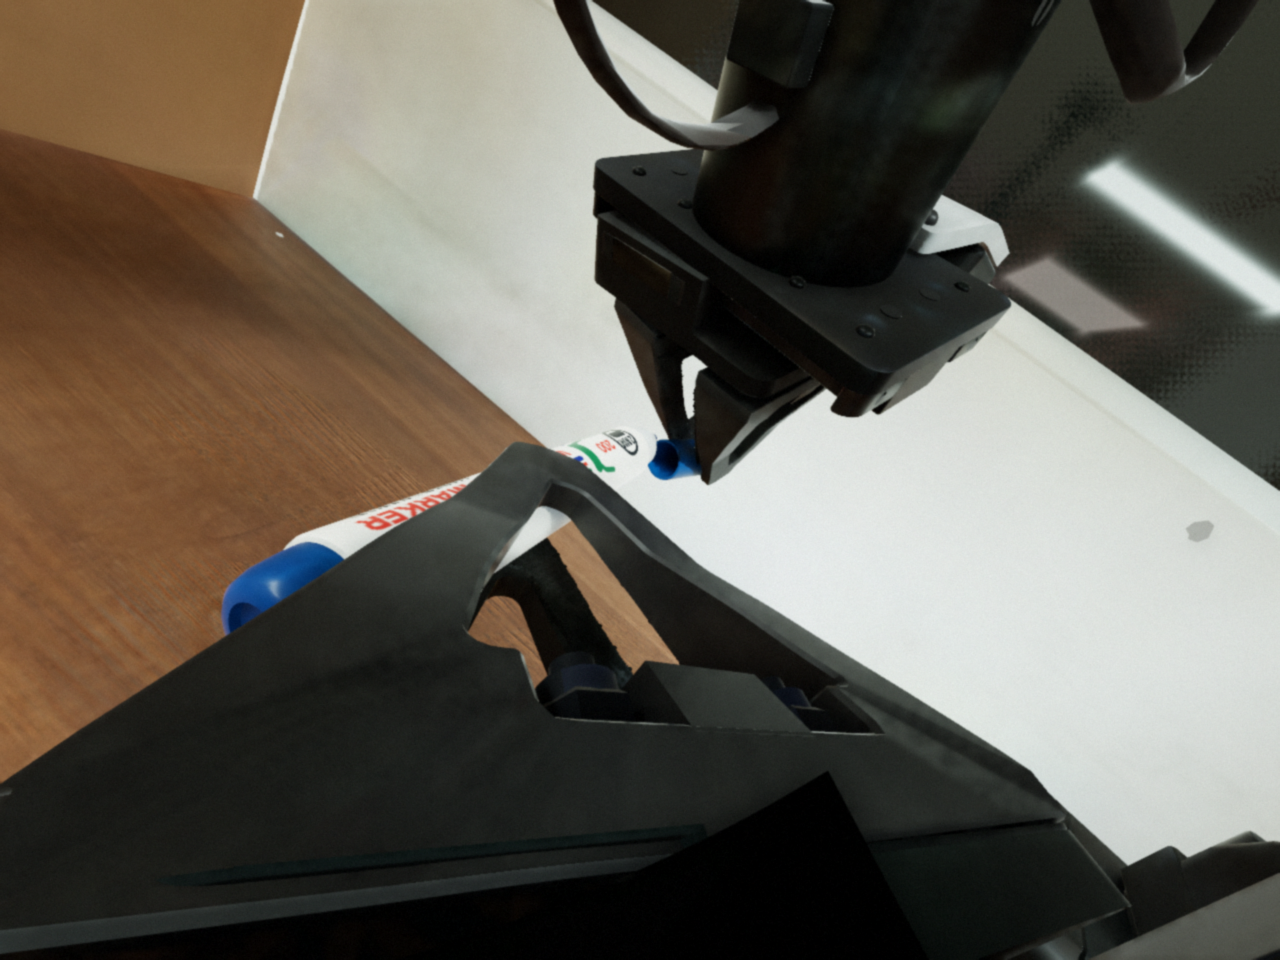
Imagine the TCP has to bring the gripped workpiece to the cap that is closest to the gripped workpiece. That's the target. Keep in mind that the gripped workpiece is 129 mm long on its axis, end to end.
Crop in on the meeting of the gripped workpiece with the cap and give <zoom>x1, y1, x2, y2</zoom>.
<zoom>580, 360, 720, 500</zoom>
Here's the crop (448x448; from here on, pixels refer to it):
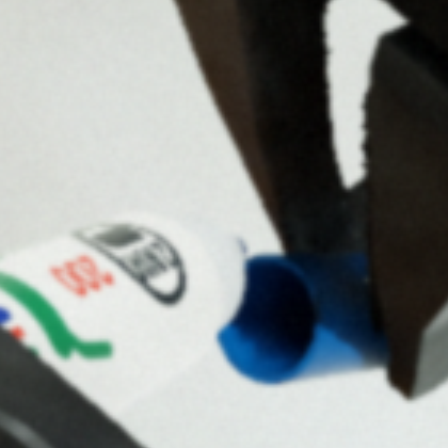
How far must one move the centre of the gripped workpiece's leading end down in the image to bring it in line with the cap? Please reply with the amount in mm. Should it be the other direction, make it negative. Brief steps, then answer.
Leading end at (237, 248), cap at (266, 319)
Gap along the axis ≈ 12.9 mm
Pushed straight in, it lands at (302, 248)
Its miss has a component of 69.7 px up in the image
Scale that way ≈ 8.64 px/mm
Offset = 69.7 / 8.64 = 8.1 mm
So: 8.1
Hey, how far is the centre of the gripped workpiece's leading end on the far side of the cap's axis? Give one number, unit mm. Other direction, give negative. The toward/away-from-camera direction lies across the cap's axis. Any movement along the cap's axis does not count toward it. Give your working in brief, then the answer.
Leading end at (237, 248), cap at (266, 319)
Gap along the axis ≈ 12.9 mm
Pushed straight in, it lands at (302, 248)
Its miss has a component of 37.9 px closer to the camera
Scale that way ≈ 7.21 px/mm
Offset = 37.9 / 7.21 = 5.3 mm
So: -5.3
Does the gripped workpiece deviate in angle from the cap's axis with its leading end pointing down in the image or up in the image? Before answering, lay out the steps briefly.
Leading end at (237, 248)
30 mm back along its center line: (134, 299)
If it were straight, that would be at (50, 249)
The difference has a component of 53.6 px down in the image
At about 10.97 px/mm, that's 53.6 / 10.97 = 4.9 mm
Its rear end leans asin(4.9 / 30) = 9° that way, so its leading end points up in the image
So: Up
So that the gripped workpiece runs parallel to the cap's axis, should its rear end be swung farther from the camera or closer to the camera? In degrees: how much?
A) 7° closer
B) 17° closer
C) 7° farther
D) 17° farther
D
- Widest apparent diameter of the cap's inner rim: 115 px
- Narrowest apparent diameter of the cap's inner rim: 95 px
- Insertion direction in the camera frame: [0.60, -0.07, 0.80]
